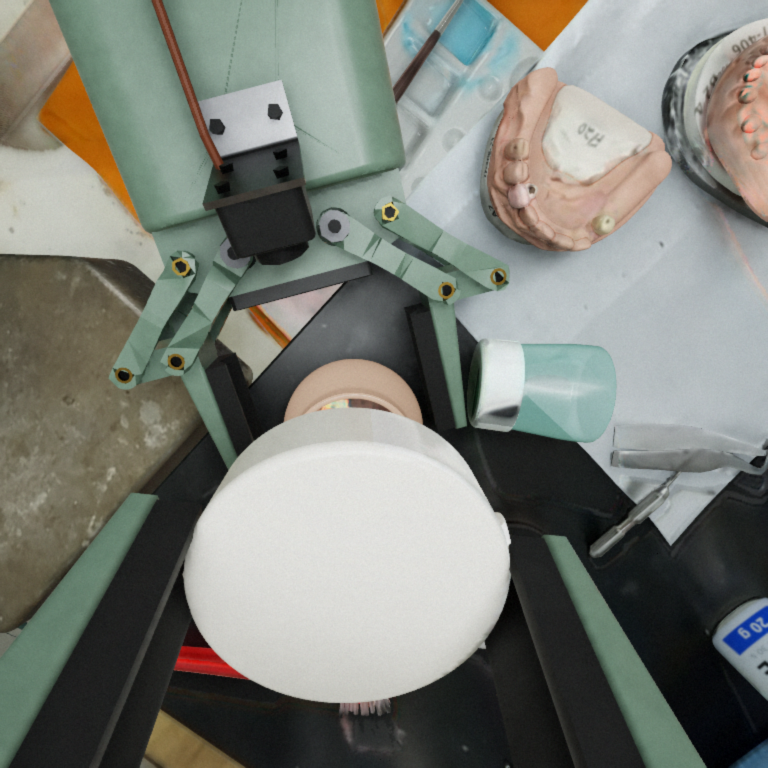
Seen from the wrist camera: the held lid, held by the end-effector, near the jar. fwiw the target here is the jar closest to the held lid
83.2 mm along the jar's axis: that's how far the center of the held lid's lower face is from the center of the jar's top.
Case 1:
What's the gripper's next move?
Tilt the held lid's tail end 9 degrees closer to the camera, pivoting on its leading end. Shift the held lid 14 mm farther from the camera. Then guide it straight on.
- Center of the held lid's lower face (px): x=351, y=528
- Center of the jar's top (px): x=353, y=455
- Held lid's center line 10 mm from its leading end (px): x=350, y=561
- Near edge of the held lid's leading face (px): x=352, y=406
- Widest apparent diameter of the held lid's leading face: 269 px
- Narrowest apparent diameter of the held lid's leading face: 222 px
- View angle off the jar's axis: 20 degrees
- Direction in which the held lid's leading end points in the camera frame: [-0.05, -0.36, 0.93]
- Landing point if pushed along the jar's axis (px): x=353, y=420
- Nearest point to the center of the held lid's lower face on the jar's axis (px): x=352, y=588
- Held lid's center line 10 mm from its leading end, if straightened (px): x=350, y=554
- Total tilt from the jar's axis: 9 degrees
